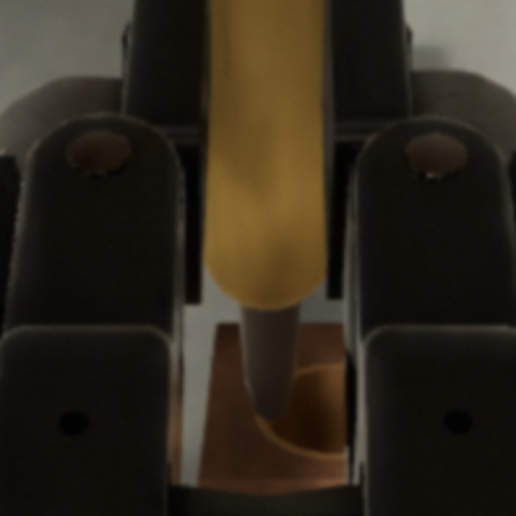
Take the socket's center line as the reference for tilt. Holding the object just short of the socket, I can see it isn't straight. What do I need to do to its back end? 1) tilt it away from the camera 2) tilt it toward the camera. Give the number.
1
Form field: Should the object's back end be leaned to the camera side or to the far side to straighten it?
The back end should be leaned 5° to the far side.
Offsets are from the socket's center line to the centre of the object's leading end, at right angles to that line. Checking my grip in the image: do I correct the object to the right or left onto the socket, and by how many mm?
Right, 7.6 mm
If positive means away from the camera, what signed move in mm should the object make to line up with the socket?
+1.8 mm
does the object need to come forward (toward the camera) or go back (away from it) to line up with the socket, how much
back, 1.8 mm
